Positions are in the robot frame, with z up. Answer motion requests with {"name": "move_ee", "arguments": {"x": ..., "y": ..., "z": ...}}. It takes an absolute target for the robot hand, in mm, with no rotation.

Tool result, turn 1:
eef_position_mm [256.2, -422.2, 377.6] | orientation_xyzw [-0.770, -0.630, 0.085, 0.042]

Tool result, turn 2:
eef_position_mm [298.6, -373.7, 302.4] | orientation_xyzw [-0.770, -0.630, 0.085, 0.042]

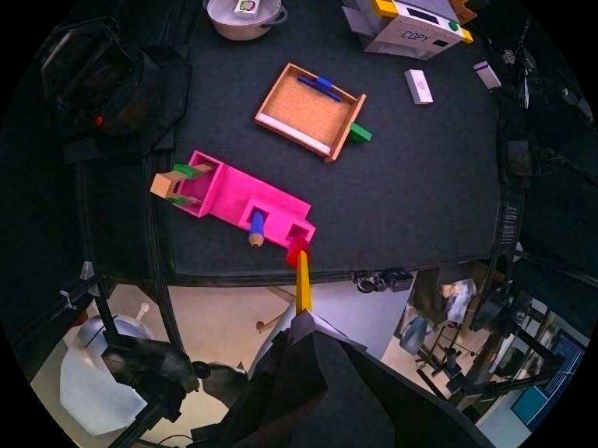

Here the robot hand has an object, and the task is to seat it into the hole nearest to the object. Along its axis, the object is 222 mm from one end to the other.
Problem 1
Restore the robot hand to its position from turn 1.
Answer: {"name": "move_ee", "arguments": {"x": 256.2, "y": -422.2, "z": 377.6}}
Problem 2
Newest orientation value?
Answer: [-0.770, -0.630, 0.085, 0.042]
